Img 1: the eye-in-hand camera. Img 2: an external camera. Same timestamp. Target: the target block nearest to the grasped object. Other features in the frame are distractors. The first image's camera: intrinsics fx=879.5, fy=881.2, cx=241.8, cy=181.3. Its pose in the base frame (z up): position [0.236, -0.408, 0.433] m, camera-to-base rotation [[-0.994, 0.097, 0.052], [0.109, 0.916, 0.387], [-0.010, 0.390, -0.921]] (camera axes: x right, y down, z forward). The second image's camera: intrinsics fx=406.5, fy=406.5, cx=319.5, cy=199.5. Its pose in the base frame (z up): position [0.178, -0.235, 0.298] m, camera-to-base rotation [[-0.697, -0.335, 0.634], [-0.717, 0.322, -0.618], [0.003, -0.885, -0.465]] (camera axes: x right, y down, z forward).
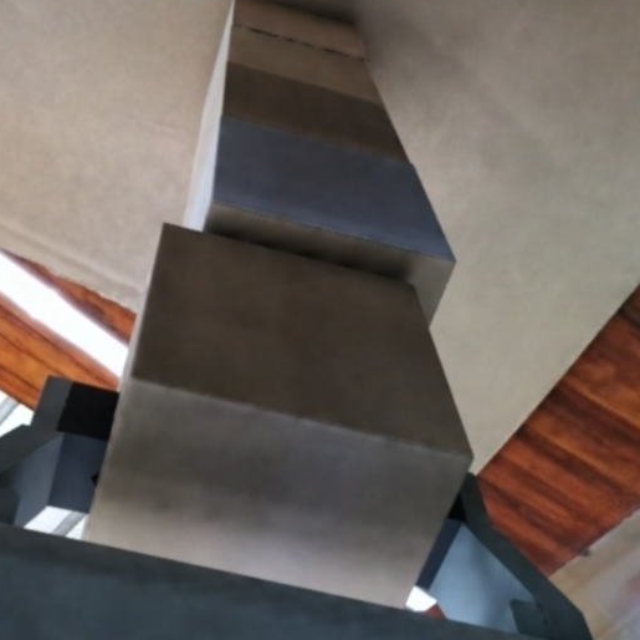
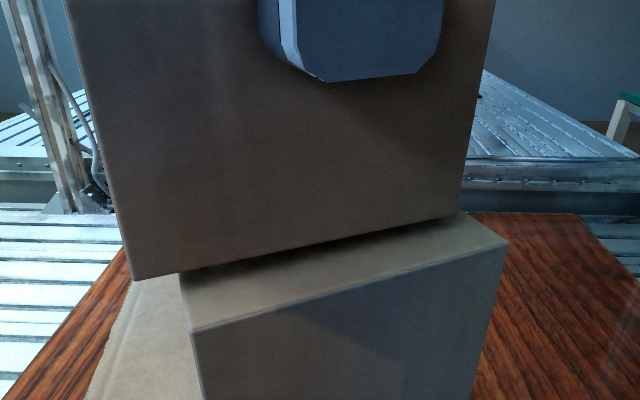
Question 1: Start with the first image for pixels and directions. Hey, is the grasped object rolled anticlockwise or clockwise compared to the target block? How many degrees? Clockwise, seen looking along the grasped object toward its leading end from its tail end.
Clockwise, 1°

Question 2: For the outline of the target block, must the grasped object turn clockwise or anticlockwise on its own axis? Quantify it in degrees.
Anticlockwise, 1°

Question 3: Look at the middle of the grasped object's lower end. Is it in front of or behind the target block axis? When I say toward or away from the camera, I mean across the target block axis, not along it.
Behind

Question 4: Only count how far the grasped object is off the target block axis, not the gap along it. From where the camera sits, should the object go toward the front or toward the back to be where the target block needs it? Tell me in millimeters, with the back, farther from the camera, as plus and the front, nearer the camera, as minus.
-3.2 mm

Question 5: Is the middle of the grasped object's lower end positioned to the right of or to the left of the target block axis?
Left

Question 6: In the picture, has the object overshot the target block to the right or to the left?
It has overshot to the left.

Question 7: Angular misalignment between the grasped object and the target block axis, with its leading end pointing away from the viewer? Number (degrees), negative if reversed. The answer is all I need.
1

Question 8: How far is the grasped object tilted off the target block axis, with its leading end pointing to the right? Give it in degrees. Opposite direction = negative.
-1

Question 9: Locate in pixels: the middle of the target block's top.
[297, 341]

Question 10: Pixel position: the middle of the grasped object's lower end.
[253, 362]

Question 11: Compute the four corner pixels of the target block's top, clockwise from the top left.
[208, 199], [458, 261], [374, 466], [148, 415]

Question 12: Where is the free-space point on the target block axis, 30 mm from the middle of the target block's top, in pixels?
[304, 422]

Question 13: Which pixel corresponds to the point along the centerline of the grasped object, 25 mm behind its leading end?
[254, 430]

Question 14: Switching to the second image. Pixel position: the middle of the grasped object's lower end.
[270, 179]

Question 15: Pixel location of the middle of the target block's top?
[310, 203]

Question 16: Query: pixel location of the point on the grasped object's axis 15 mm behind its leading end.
[268, 116]

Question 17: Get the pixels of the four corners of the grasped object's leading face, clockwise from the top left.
[131, 151], [336, 129], [456, 215], [131, 284]

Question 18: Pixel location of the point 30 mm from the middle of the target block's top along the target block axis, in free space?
[308, 65]

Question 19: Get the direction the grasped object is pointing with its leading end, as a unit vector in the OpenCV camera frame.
[-0.02, 0.89, 0.46]

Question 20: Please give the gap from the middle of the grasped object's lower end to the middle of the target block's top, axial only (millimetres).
3.3 mm

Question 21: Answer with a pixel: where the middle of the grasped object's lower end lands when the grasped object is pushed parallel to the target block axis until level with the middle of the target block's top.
[271, 191]

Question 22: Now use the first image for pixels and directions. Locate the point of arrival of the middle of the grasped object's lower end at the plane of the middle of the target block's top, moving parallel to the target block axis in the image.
[253, 354]
